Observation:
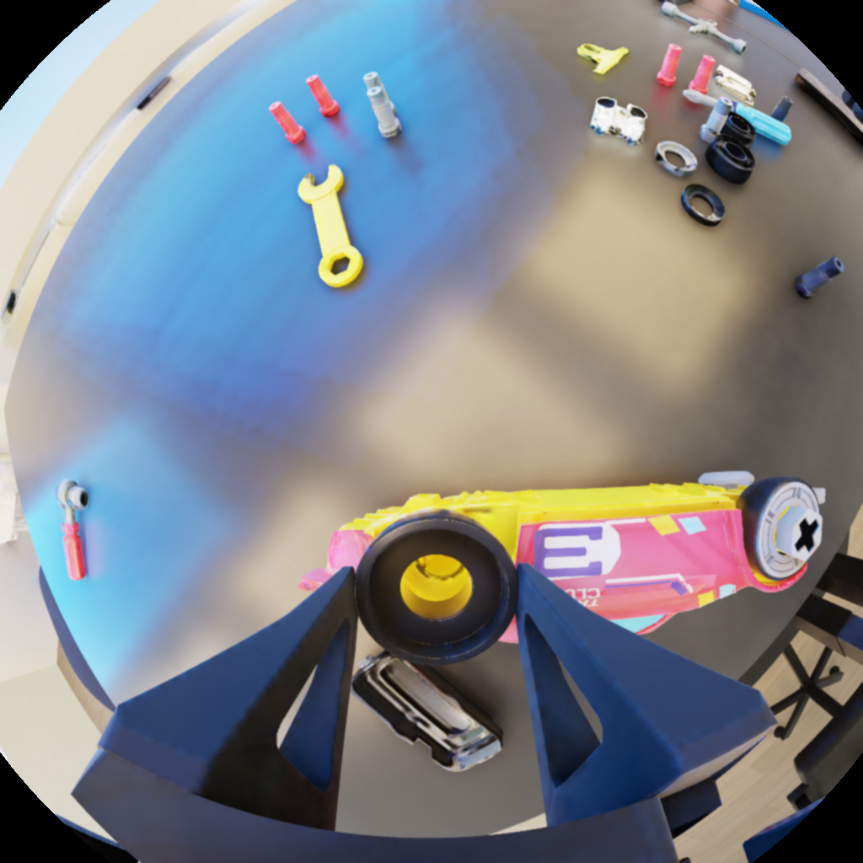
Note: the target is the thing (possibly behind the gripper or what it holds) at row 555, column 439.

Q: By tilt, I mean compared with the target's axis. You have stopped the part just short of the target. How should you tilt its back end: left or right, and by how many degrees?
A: Left, 11°
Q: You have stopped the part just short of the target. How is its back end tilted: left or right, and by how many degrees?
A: Right, 11°
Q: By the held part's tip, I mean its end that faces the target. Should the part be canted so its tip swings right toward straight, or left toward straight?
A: Right
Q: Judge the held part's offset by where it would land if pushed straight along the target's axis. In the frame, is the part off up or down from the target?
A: down
